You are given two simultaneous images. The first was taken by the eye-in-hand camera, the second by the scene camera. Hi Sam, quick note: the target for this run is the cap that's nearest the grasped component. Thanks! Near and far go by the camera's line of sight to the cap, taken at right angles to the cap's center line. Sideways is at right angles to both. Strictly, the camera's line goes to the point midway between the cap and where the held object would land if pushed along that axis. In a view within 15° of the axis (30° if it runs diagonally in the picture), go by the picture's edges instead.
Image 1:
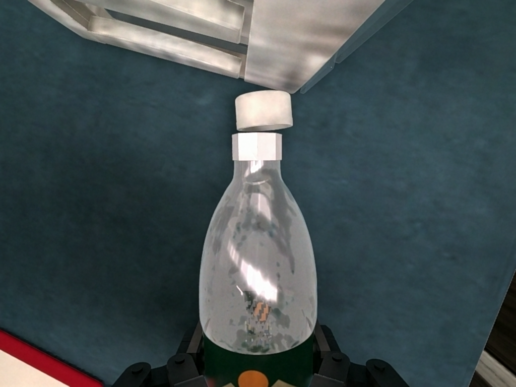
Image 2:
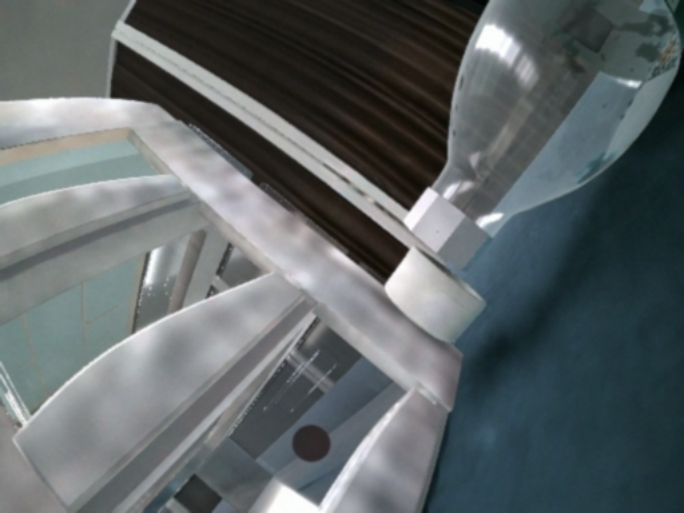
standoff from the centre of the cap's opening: 4 mm
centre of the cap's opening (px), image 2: (450, 274)

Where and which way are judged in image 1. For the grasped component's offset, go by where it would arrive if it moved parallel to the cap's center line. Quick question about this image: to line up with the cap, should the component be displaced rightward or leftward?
It should be displaced rightward.
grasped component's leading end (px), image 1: (256, 134)
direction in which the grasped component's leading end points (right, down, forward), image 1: [-0.01, -0.99, -0.14]
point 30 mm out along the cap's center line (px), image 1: (268, 179)

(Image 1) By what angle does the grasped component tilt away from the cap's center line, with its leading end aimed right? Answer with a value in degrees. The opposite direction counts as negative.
4

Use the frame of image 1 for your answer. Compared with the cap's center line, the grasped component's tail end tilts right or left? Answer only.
left
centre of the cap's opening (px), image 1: (264, 127)

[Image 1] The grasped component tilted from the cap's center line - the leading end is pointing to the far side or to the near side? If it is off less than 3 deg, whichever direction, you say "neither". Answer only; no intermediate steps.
neither
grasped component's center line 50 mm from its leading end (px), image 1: (257, 224)
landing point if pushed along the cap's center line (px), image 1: (256, 126)

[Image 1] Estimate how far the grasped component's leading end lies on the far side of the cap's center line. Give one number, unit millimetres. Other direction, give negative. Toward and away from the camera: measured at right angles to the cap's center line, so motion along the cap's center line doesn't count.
-10
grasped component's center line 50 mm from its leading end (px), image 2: (526, 125)
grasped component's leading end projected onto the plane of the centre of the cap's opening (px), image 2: (427, 257)
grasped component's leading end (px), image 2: (435, 247)
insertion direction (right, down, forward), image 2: [-0.58, 0.79, 0.21]

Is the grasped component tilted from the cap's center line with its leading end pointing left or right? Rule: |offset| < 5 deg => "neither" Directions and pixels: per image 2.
neither

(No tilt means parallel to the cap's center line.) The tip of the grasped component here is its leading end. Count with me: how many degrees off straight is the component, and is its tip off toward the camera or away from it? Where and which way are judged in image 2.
4 degrees, away from the camera.

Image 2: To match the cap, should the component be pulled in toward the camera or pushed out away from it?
Pushed out
